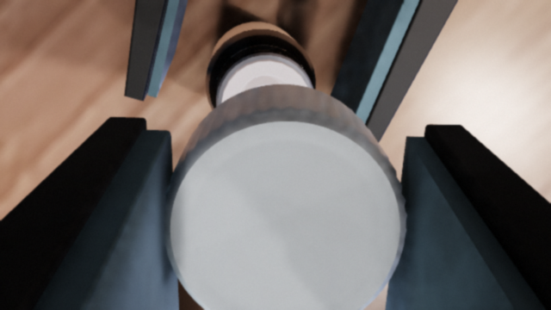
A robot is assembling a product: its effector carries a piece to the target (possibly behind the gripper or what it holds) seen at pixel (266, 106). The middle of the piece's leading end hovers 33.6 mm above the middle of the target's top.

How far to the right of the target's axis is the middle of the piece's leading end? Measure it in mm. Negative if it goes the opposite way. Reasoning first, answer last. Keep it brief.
Leading end at (281, 185), target at (266, 106)
Gap along the axis ≈ 33.6 mm
Pushed straight on, it lands at (267, 125)
Its miss has a component of 0.1 px to the right
Scale that way ≈ 5.3 px/mm
Offset = 0.1 / 5.3 = 0.0 mm
Answer: 0.0

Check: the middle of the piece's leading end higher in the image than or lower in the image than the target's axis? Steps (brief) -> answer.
Leading end at (281, 185), target at (266, 106)
Gap along the axis ≈ 33.6 mm
Pushed straight on, it lands at (267, 125)
Its miss has a component of 18.8 px toward the bottom of the picture
Scale that way ≈ 5.19 px/mm
Offset = 18.8 / 5.19 = 3.6 mm
Answer: Lower

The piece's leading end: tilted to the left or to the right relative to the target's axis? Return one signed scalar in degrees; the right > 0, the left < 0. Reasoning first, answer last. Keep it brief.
Leading end at (281, 185)
10 mm back along its center line: (283, 212)
If it were straight, that would be at (288, 214)
The difference has a component of 4.9 px to the left
At about 8.56 px/mm, that's 4.9 / 8.56 = 0.6 mm
Its back end leans asin(0.6 / 10) = 3° that way, so its leading end points to the right
Answer: 3
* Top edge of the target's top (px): (266, 60)
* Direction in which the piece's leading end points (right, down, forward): [-0.02, -0.27, 0.96]
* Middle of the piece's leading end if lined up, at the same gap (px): (281, 158)
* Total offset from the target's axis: 3.6 mm
